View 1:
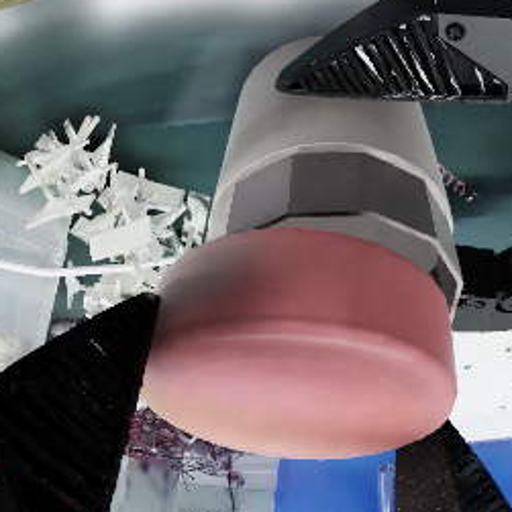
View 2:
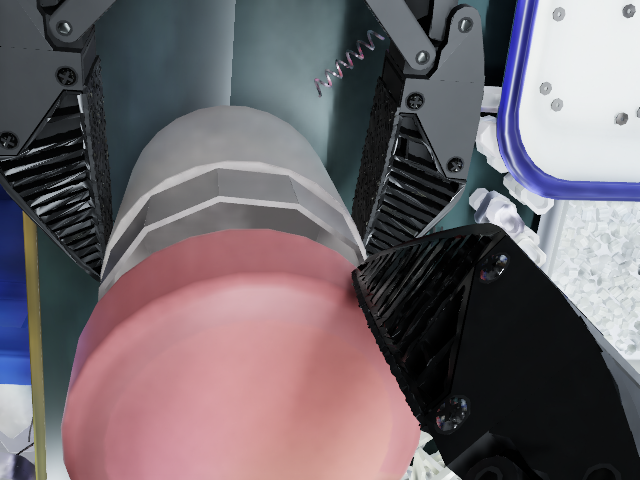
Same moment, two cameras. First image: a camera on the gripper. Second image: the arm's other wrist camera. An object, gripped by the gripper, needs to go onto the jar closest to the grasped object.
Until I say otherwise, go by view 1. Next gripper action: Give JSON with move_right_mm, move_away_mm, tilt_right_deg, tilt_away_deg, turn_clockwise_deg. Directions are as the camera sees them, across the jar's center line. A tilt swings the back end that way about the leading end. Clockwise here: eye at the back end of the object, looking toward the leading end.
{"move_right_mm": 8.4, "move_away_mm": -0.8, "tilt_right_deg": 2, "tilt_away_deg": -4, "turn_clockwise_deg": 0}
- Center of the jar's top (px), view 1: (331, 308)
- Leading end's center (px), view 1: (300, 325)
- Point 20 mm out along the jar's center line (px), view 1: (331, 370)
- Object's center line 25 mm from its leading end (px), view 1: (293, 410)
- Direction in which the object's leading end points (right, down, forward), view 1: [0.09, -0.74, 0.67]
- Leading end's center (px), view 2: (241, 372)
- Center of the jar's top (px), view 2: (242, 332)
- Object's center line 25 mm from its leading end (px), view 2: (252, 438)
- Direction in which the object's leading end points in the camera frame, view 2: [-0.20, -0.41, 0.89]
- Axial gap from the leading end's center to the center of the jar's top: 5.4 mm
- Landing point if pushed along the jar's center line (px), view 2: (240, 361)
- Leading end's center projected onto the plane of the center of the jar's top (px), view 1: (300, 309)
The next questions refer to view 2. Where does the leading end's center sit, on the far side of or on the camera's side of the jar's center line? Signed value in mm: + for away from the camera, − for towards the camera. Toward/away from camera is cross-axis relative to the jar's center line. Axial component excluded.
8.4
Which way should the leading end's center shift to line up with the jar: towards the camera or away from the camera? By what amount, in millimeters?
Towards, 8.4 mm
